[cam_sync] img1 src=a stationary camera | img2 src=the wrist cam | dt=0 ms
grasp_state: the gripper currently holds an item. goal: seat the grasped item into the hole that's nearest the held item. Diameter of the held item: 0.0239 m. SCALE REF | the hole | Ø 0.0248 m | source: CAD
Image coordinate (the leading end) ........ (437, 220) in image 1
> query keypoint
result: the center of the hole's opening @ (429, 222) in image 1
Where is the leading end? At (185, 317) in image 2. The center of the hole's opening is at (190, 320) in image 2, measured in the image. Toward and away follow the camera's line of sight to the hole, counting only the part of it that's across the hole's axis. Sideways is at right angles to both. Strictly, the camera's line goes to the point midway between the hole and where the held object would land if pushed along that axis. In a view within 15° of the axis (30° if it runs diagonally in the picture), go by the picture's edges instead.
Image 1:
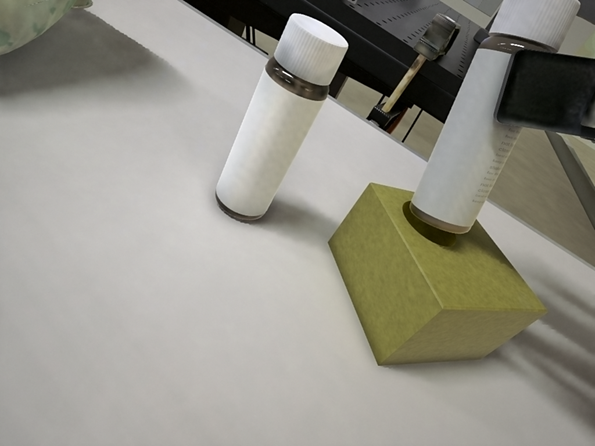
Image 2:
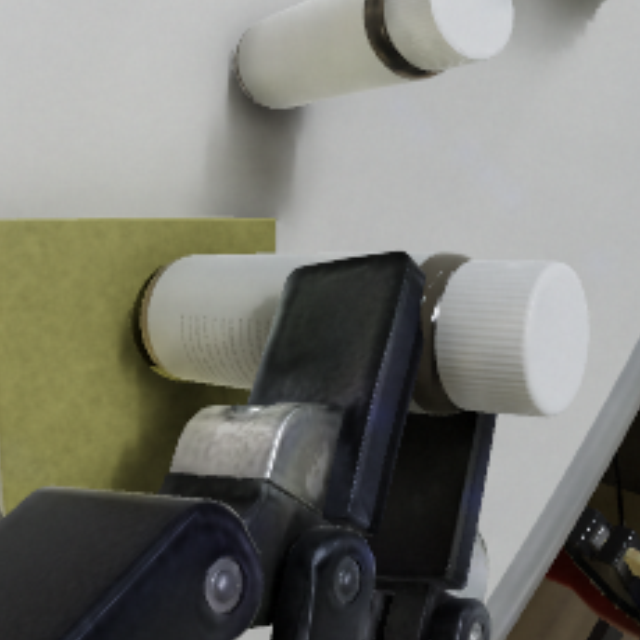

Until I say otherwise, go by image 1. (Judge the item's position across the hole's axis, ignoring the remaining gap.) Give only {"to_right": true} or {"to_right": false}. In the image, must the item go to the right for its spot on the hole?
{"to_right": false}

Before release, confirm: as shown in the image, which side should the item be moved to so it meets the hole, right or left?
Left

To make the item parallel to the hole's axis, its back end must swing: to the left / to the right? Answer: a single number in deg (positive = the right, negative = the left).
15.8

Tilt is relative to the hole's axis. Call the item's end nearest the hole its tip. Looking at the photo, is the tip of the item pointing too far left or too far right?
It's pointing too far right.

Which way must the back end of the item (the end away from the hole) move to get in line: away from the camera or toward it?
Toward it

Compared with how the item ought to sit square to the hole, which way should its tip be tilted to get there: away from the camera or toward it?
Away from the camera

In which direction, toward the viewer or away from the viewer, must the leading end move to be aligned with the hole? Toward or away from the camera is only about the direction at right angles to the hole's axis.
away

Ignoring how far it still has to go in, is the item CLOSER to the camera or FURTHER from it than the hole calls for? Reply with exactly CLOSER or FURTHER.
CLOSER
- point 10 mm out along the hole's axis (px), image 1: (445, 204)
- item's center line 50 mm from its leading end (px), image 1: (500, 88)
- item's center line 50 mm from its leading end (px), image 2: (395, 330)
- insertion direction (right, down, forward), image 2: [-0.55, -0.10, 0.83]
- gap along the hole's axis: 4.2 mm
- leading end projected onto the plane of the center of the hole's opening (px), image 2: (177, 314)
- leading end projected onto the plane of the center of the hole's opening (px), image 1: (430, 227)

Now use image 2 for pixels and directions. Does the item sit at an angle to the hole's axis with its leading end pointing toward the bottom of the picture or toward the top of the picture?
down

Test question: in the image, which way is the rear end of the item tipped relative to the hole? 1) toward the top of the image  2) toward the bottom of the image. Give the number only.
1
